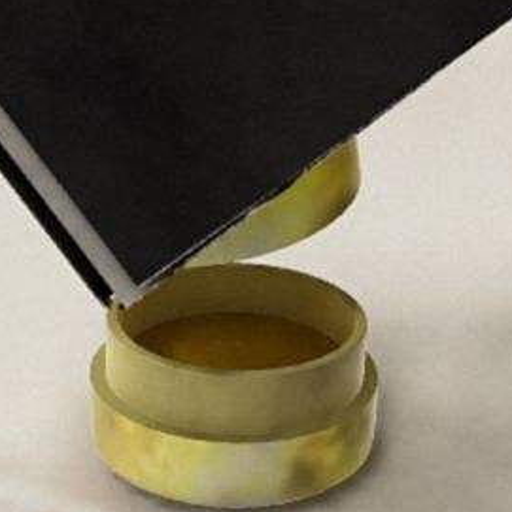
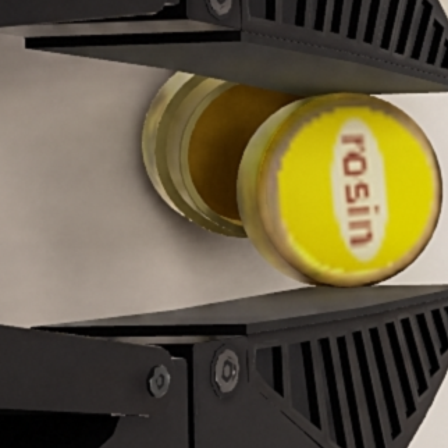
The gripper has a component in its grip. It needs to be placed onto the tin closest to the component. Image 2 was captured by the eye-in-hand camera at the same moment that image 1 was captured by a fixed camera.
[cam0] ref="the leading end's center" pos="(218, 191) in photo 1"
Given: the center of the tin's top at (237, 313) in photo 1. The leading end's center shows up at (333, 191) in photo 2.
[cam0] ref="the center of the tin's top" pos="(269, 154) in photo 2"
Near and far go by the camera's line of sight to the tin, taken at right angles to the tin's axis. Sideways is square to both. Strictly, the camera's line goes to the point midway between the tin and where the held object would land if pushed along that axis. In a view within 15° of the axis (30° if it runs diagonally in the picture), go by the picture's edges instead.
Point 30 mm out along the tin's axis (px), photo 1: (248, 27)
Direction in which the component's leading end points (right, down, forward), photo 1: [0.11, 0.84, 0.53]
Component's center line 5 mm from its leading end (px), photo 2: (348, 190)
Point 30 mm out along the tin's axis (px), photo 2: (347, 189)
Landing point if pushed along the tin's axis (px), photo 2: (306, 178)
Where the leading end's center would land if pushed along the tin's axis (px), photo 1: (215, 285)

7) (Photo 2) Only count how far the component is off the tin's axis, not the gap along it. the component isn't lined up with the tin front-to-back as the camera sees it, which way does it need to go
forward, toward the camera

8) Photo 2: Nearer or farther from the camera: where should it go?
nearer

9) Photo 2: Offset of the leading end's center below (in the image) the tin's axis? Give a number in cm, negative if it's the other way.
0.10

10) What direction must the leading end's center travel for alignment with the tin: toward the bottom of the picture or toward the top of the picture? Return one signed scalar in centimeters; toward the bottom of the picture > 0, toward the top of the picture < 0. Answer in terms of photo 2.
-0.10
